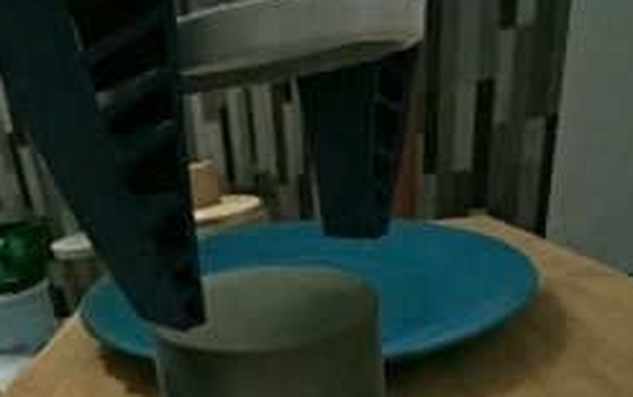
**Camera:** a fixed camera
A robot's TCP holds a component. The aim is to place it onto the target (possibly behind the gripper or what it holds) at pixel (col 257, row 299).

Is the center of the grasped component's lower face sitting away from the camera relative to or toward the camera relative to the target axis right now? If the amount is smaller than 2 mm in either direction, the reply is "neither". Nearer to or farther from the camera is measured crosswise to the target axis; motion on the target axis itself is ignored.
neither
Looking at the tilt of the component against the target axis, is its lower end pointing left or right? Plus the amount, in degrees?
left, 0.1°
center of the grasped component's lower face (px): [259, 73]
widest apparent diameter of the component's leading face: 311 px
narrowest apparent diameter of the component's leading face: 31 px
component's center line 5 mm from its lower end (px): [256, 35]
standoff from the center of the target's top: 35.0 mm
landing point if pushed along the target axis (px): [278, 299]
